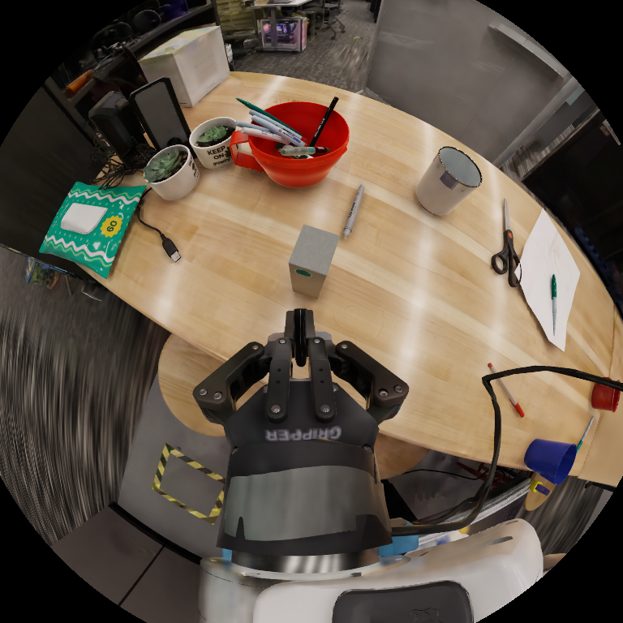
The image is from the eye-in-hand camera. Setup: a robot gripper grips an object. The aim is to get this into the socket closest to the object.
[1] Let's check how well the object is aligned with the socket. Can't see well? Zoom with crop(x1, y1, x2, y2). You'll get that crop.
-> crop(240, 240, 360, 360)
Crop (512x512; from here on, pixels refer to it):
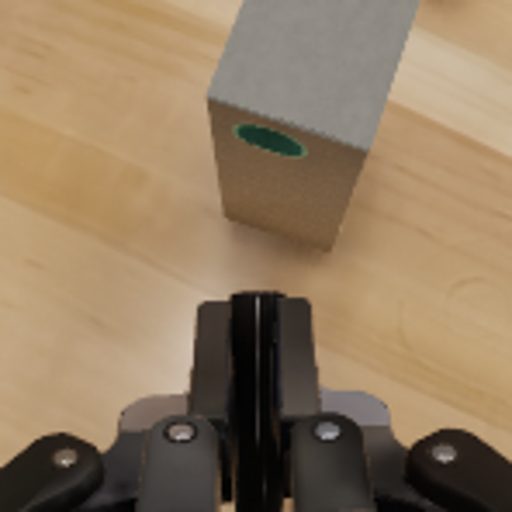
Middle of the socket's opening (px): (268, 140)
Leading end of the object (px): (256, 294)
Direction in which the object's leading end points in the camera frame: [-0.02, -0.99, 0.10]
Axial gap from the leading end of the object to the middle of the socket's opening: 31.5 mm
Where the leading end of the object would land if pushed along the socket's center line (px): (305, 154)
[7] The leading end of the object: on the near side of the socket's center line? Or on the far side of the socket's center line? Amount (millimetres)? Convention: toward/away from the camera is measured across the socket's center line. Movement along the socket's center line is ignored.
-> Unclear from this view: probably between 7.0 mm to the near side and 5.0 mm to the far side. I'd look again from closer, or from another side.
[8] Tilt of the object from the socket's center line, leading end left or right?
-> Left
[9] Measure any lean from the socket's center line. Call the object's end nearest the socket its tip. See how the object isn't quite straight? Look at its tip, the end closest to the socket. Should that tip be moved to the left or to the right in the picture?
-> Right
